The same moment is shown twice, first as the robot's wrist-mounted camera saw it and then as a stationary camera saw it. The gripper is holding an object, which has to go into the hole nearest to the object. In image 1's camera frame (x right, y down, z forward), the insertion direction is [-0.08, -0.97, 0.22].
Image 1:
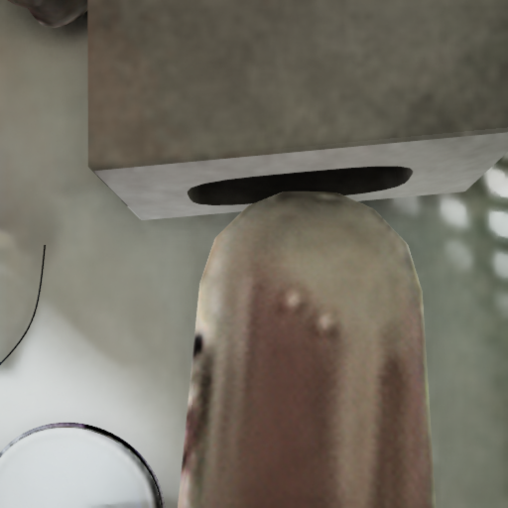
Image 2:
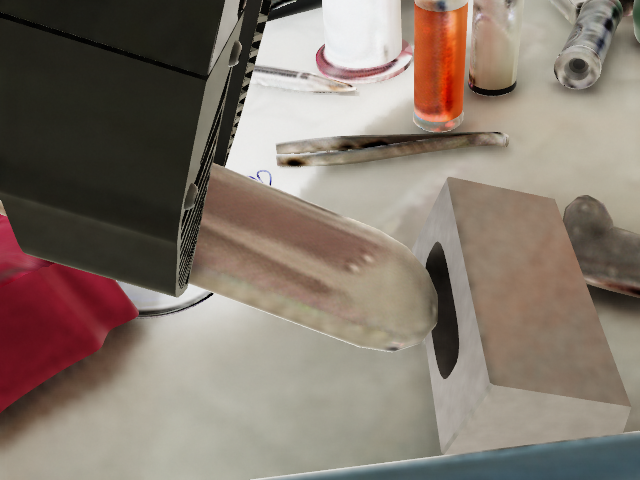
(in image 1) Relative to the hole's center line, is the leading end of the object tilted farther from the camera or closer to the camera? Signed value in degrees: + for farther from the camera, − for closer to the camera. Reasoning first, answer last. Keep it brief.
If it were straight, the object would be seen about 71° from end-on
It's seen about 63° from end-on
Its rear end leans 71 - 63 = 8° closer to the camera, so its leading end points farther from the camera
=> 8
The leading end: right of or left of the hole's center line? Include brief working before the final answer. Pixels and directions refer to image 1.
Leading end at (310, 195), hole at (298, 187)
Gap along the axis ≈ 1.7 mm
Pushed straight in, it lands at (309, 185)
Its miss has a component of 10.8 px right
Scale that way ≈ 6.03 px/mm
Offset = 10.8 / 6.03 = 1.8 mm
=> right
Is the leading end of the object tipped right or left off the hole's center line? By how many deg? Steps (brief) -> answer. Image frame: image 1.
Leading end at (310, 195)
30 mm back along its center line: (306, 381)
If it were straight, that would be at (330, 381)
The difference has a component of 22.9 px left
At about 6.76 px/mm, that's 22.9 / 6.76 = 3.4 mm
Its rear end leans asin(3.4 / 30) = 7° that way, so its leading end points right
=> right, 7 degrees
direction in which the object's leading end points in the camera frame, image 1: [0.06, -0.94, 0.34]
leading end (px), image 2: (434, 310)
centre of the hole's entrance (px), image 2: (440, 306)
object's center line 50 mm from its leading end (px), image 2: (228, 229)
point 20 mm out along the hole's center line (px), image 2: (357, 291)
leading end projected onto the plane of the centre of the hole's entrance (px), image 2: (441, 311)
